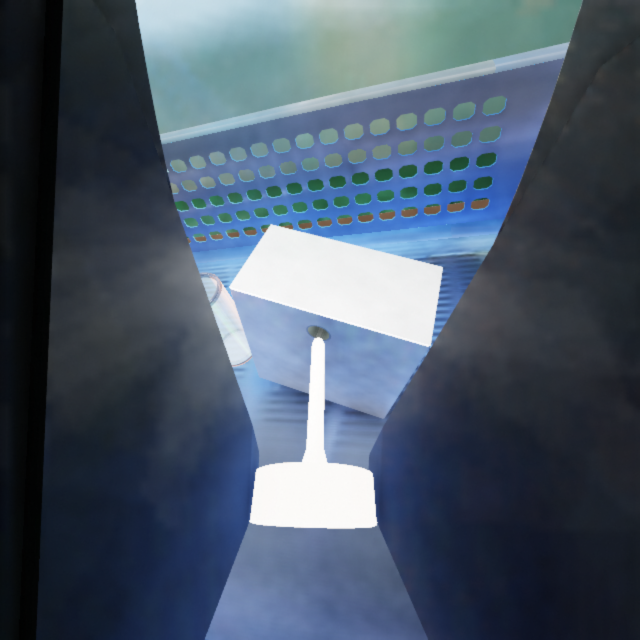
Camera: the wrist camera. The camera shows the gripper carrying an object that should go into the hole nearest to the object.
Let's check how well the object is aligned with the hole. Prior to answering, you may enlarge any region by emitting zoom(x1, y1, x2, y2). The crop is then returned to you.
zoom(260, 290, 390, 420)
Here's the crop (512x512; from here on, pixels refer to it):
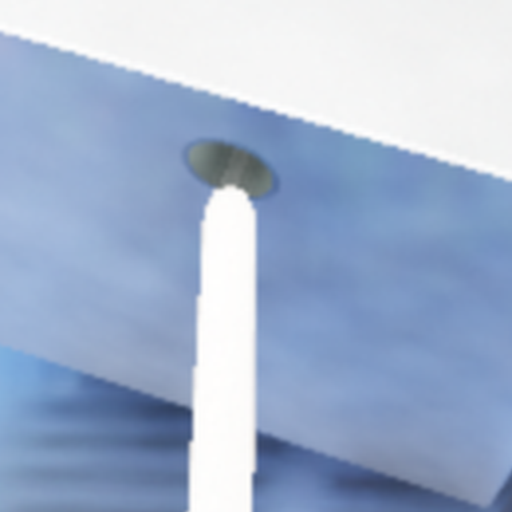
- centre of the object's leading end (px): (230, 197)
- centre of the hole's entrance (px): (230, 170)
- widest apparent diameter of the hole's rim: 90 px
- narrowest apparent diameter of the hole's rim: 45 px
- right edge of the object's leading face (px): (252, 200)
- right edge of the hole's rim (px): (272, 187)
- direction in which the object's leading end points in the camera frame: [0.02, -0.81, 0.58]
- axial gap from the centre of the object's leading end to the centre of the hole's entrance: 0.7 mm
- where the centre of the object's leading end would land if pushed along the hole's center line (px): (232, 191)
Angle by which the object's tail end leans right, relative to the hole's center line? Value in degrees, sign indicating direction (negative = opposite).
16.9
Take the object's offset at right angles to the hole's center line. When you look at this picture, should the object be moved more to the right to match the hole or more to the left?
left
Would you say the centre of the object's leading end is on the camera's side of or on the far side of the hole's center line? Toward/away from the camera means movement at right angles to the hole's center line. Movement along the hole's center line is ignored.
far side
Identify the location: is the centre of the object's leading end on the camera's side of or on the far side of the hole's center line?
far side
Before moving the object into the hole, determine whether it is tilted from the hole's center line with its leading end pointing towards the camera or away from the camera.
away
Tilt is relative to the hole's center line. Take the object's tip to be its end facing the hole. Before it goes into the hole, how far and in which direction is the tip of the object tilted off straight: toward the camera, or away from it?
4.5° away from the camera
